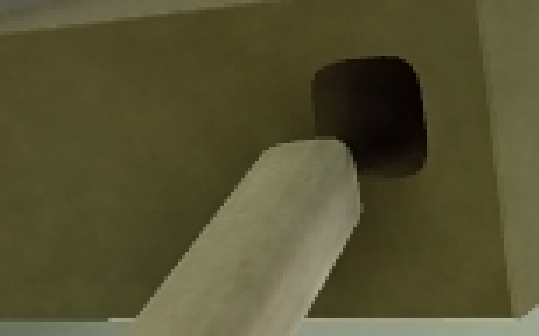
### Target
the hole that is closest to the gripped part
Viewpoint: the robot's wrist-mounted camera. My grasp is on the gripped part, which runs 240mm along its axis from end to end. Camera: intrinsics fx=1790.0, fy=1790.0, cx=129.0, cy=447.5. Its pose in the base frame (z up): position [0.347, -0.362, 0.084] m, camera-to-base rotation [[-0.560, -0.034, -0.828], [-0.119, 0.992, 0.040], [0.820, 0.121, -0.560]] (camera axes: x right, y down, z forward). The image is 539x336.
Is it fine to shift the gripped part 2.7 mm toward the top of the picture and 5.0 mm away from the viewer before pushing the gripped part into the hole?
Not yet. That move goes the wrong way. Tilt the gripped part's back end 10 degrees toward the top of the picture and 14 degrees away from the viewer, pivoting on its leading end. Move the gripped part 2.7 mm toward the top of the picture and 5.0 mm toward the viewer. Then push it straight in.

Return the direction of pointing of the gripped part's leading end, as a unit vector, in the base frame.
[-0.85, -0.43, -0.29]

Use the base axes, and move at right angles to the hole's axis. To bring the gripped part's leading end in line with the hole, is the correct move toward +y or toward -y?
-y

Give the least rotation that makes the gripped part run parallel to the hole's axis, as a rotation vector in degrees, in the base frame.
[-7, 16, -4]

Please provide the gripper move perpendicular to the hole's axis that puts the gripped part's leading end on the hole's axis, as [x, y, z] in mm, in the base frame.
[1.7, -4.1, 3.4]
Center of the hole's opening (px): (369, 120)
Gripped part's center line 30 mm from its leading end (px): (218, 328)
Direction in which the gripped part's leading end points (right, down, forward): [0.29, -0.43, 0.86]
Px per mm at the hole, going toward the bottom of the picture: 12.9
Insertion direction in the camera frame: [0.56, -0.35, 0.75]
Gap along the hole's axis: 3.6 mm
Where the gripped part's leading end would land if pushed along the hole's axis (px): (333, 174)
